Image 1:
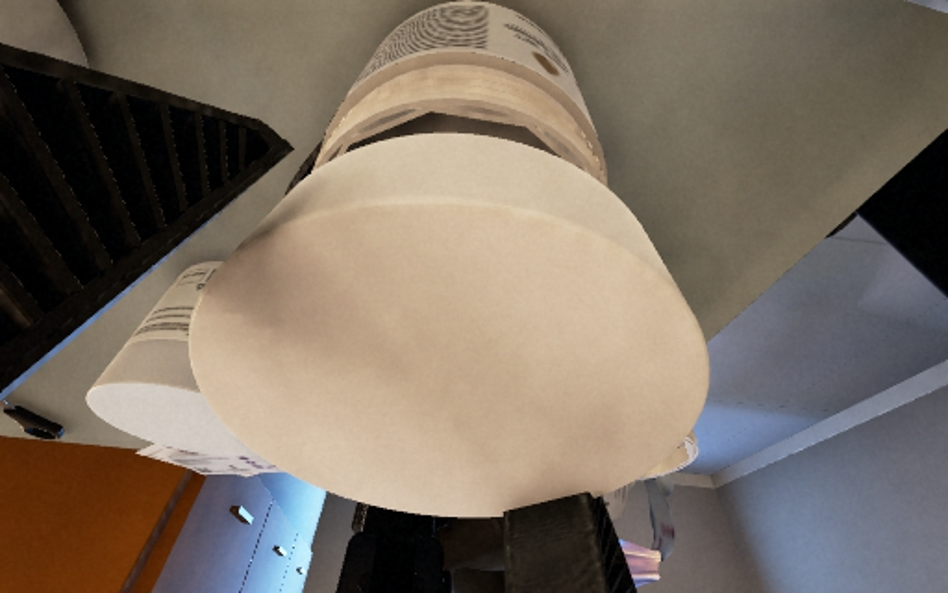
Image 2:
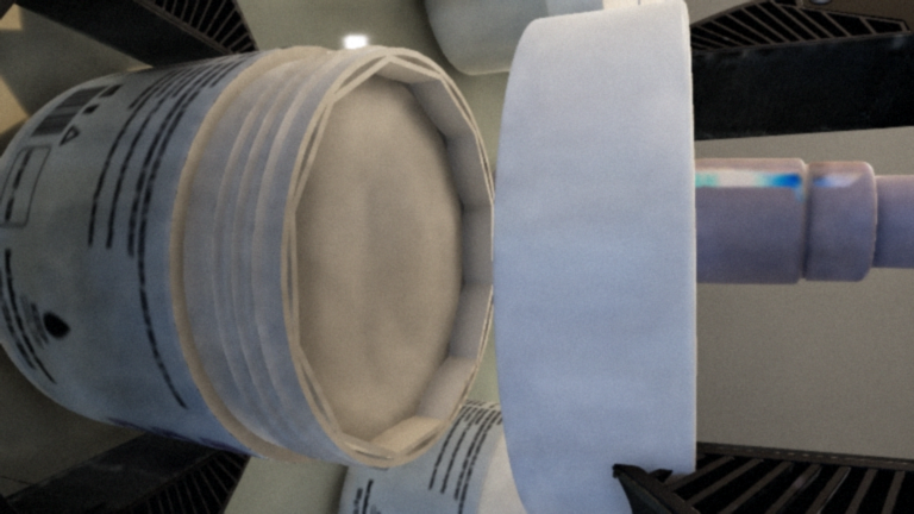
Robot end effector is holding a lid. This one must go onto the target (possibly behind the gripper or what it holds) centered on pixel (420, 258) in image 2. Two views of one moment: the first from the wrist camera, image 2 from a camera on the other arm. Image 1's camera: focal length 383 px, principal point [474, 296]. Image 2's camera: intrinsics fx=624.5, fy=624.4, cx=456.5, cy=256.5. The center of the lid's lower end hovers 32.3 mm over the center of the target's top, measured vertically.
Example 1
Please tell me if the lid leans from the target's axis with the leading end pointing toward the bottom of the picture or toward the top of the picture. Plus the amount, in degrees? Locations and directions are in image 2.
Down, 2°
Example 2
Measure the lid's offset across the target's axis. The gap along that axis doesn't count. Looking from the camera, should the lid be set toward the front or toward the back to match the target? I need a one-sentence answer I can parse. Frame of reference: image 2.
It should be set toward the front.
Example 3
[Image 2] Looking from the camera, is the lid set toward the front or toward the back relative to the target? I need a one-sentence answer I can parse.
It is set toward the back.
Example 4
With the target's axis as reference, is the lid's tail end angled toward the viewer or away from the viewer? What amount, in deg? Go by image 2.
Away, 7°
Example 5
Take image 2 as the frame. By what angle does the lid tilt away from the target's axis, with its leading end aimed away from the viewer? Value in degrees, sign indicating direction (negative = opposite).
-7
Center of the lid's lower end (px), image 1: [457, 333]
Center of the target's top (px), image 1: [458, 254]
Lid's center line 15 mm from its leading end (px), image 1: [452, 379]
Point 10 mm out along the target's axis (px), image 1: [456, 276]
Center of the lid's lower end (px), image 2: [555, 269]
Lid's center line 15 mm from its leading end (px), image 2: [628, 269]
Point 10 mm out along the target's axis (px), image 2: [459, 259]
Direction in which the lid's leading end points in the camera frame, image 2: [-0.95, 0.01, 0.32]
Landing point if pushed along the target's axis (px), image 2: [423, 264]
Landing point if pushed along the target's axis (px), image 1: [463, 251]
